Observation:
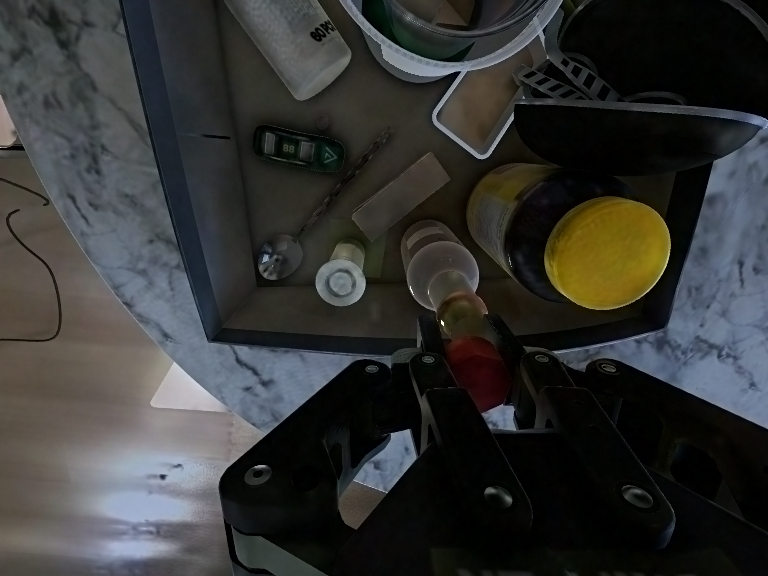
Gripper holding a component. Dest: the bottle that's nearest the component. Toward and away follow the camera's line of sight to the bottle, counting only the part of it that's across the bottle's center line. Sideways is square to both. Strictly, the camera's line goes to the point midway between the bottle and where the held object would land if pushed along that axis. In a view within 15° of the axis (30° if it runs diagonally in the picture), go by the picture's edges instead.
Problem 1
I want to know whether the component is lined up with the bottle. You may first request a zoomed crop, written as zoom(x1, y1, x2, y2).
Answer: zoom(370, 250, 530, 410)
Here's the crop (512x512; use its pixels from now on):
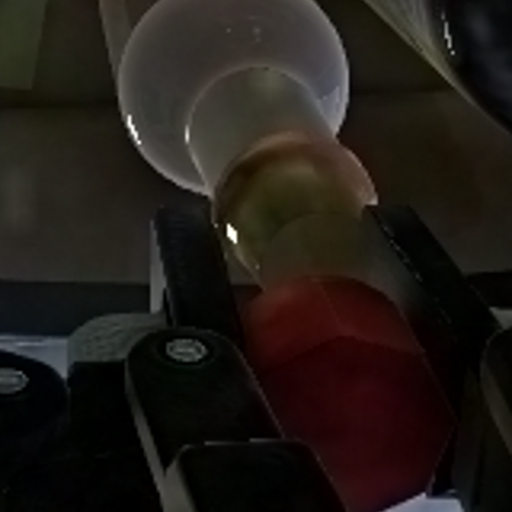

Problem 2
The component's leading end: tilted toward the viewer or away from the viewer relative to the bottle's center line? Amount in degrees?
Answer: 0.6° away

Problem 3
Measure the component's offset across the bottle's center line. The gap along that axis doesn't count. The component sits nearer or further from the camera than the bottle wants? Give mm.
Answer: Nearer, 8 mm.
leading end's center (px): (316, 364)
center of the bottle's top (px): (321, 267)
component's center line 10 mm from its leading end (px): (335, 409)
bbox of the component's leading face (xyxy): [217, 274, 414, 448]
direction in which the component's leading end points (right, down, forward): [-0.01, -0.32, 0.95]
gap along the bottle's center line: 34 mm
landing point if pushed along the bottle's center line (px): (265, 240)
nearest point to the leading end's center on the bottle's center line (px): (384, 396)
